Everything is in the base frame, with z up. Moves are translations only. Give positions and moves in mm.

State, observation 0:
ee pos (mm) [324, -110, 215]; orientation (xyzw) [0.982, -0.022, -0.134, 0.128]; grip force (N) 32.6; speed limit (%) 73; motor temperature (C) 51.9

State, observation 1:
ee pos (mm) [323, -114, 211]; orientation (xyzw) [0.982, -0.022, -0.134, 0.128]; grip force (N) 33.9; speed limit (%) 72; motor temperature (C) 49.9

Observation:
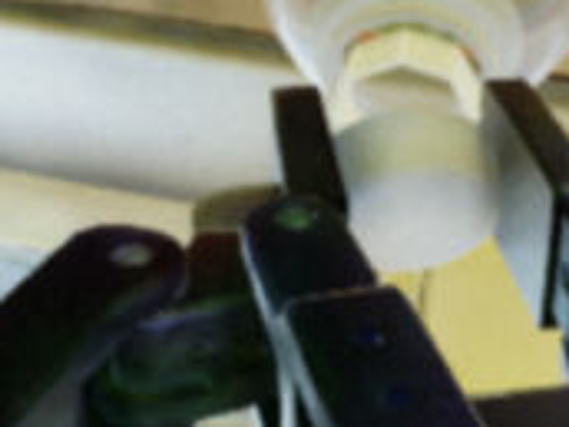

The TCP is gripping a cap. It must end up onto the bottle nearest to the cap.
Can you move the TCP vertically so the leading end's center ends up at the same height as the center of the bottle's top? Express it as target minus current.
[0, 0, -7]
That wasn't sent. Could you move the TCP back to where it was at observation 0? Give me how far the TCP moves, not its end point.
[1, 4, 4]
